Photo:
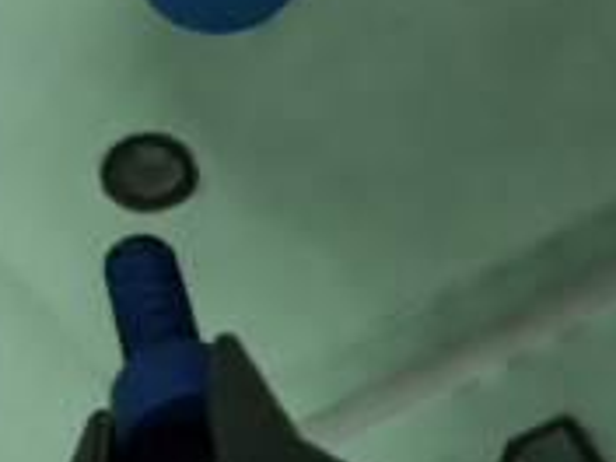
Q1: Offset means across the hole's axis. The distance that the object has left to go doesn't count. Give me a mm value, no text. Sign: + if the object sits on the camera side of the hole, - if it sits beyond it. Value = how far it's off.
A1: 7.0
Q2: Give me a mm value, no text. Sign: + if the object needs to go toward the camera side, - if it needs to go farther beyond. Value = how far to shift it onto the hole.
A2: -7.0
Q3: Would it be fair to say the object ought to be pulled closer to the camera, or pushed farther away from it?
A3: pushed
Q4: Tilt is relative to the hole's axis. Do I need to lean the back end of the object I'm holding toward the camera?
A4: Yes.
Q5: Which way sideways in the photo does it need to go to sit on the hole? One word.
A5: right
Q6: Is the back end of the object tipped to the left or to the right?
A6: right
